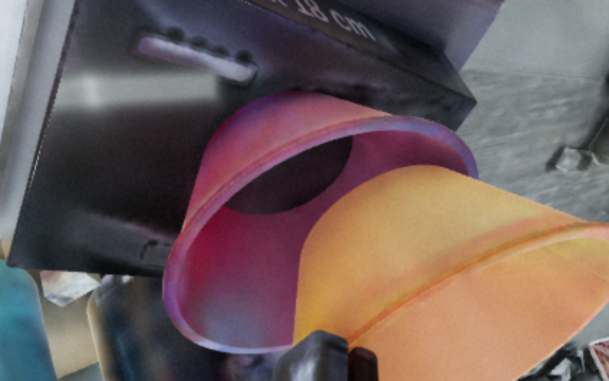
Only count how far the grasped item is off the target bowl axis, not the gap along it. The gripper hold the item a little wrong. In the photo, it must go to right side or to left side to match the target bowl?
Left side
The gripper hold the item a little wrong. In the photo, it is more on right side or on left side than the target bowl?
Right side
